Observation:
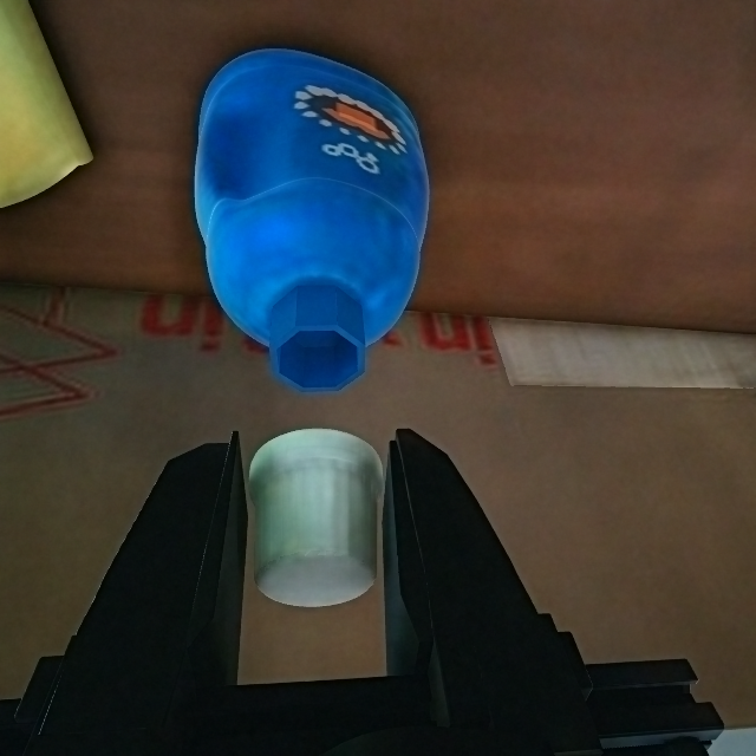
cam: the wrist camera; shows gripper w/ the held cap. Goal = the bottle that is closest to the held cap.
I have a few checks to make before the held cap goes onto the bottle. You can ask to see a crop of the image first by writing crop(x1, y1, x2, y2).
crop(100, 230, 560, 690)
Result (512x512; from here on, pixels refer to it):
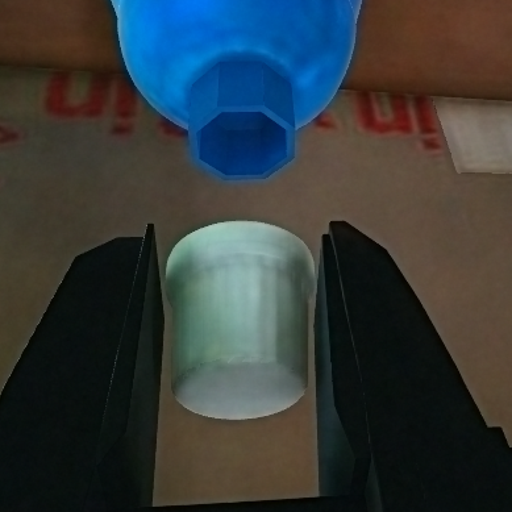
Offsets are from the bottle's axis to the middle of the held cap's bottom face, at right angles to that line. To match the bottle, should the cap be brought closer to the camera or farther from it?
Closer
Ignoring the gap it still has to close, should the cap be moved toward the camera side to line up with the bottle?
Yes
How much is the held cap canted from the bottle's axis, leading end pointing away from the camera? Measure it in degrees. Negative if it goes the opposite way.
3
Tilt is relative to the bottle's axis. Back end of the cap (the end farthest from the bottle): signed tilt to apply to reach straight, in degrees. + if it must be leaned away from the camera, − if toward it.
3°
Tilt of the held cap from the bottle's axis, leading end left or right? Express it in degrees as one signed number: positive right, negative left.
0
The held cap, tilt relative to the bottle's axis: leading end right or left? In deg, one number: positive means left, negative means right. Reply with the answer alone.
0
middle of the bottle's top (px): [242, 144]
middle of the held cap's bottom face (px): [241, 264]
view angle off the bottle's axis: 45°
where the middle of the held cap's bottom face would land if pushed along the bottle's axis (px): [241, 189]
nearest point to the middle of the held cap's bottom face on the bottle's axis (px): [243, 221]
